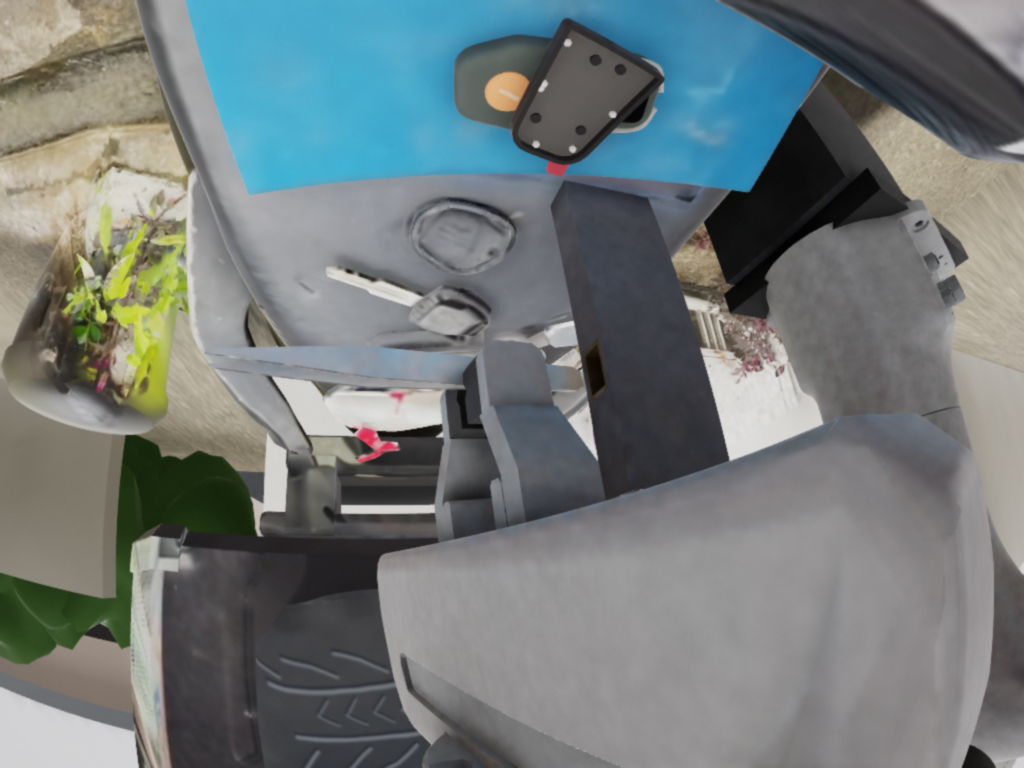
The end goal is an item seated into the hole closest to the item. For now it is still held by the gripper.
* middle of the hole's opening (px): [594, 370]
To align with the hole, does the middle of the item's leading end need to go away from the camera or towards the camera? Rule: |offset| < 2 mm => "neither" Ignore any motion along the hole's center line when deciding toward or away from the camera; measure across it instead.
towards
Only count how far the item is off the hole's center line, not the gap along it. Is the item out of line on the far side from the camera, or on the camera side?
On the far side from the camera, 5.0 mm.
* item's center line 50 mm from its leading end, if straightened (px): [421, 373]
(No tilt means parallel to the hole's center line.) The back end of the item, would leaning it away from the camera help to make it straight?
Yes
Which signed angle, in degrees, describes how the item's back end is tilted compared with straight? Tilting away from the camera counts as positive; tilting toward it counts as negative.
-10°
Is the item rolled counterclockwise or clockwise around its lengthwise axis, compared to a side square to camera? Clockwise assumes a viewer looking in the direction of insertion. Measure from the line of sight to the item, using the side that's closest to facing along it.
counterclockwise
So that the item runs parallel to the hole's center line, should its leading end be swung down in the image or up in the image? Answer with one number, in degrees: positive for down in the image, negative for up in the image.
-1
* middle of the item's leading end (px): [580, 379]
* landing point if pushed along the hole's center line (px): [587, 380]
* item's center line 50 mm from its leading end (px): [428, 370]
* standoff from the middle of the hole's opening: 2.3 mm
